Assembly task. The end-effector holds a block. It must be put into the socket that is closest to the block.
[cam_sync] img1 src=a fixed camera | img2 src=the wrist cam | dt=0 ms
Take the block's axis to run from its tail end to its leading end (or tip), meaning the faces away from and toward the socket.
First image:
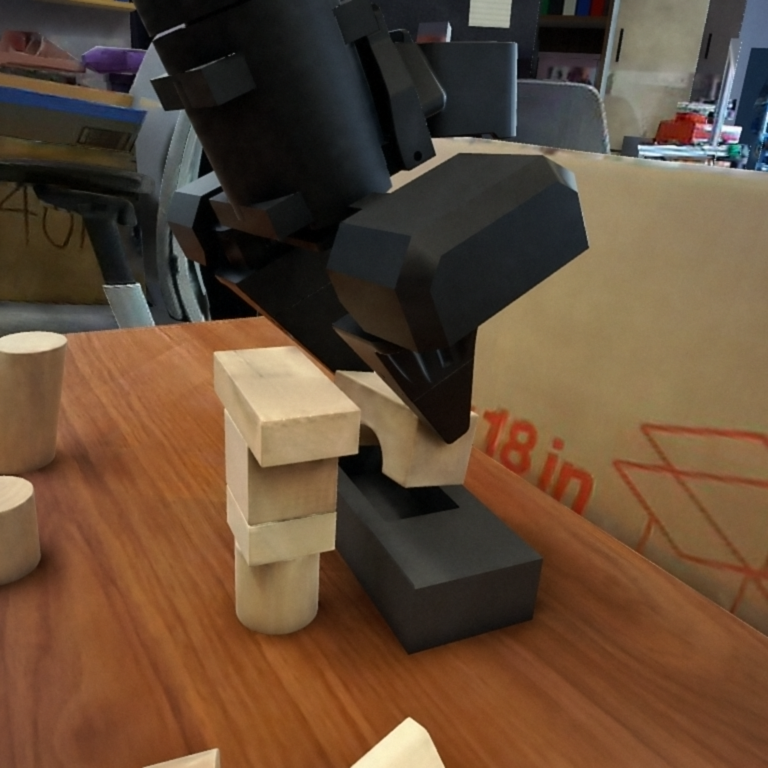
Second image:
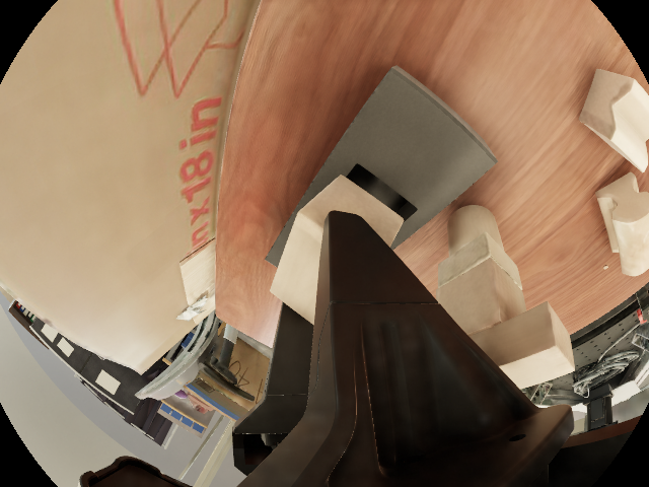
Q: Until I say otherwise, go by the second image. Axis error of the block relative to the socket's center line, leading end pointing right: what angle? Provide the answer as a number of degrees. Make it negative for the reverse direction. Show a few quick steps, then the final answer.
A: Leading end at (342, 240)
20 mm back along its center line: (320, 269)
If it were straight, that would be at (329, 273)
The difference has a component of 9.7 px left
At about 2.46 px/mm, that's 9.7 / 2.46 = 3.9 mm
Its tail end leans asin(3.9 / 20) = 11° that way, so its leading end points right
=> 11
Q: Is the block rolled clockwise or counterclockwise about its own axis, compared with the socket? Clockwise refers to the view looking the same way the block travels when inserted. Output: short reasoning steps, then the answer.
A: Across its leading end, its midline runs from (317, 222) to (368, 259)
Matched to the socket, that would run from (318, 219) to (366, 261)
So it's rolled about 8° counterclockwise
=> counterclockwise
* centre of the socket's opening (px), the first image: (388, 476)
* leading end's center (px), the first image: (390, 458)
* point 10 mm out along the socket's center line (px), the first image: (389, 454)
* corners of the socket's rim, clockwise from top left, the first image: (324, 449), (390, 439), (460, 507), (386, 522)
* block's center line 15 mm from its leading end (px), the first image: (397, 423)
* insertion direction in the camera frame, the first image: [-0.07, 0.93, 0.35]
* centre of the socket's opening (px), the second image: (348, 229)
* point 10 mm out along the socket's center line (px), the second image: (342, 243)
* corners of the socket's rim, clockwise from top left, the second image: (357, 162), (418, 209), (341, 275), (294, 245)
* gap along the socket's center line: 8.4 mm
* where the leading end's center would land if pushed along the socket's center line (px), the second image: (347, 229)
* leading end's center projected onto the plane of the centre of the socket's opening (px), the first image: (388, 476)
